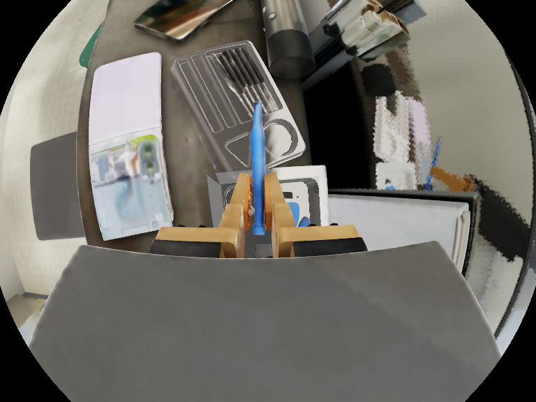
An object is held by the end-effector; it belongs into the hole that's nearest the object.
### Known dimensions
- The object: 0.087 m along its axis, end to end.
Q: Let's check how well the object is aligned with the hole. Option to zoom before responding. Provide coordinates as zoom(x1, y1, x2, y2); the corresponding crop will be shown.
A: zoom(200, 190, 300, 290)
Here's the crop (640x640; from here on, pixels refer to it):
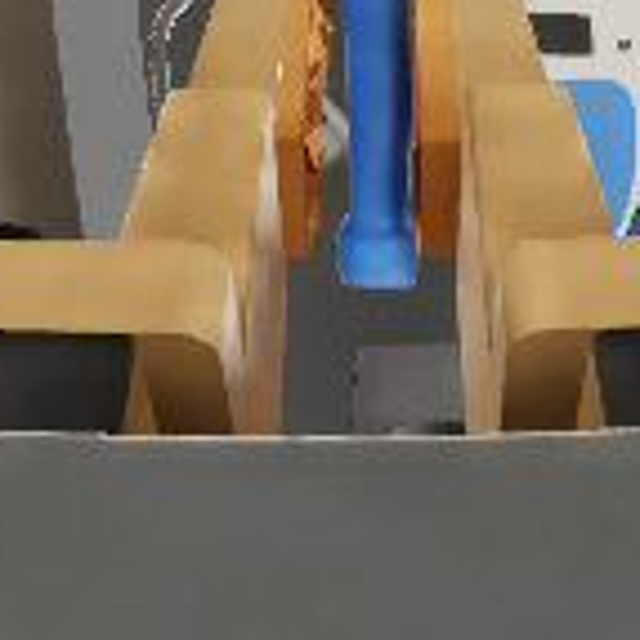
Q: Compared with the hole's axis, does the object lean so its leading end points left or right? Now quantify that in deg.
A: 1° left
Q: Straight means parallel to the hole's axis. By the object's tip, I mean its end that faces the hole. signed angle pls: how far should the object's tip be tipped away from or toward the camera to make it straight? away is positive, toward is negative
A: -9°
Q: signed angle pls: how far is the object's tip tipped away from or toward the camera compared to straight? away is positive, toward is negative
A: +9°
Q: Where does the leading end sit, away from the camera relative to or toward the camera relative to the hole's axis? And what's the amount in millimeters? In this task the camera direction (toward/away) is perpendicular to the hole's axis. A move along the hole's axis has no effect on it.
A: 0 mm
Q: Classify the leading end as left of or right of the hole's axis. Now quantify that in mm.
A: 5 mm left
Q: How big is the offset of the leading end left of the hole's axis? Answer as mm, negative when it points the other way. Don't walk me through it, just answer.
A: 5
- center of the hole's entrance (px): (431, 435)
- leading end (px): (378, 288)
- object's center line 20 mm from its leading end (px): (374, 131)
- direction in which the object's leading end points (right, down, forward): [0.00, 0.88, 0.47]
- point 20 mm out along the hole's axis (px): (425, 287)
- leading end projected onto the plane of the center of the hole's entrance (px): (387, 438)
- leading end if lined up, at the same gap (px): (425, 284)
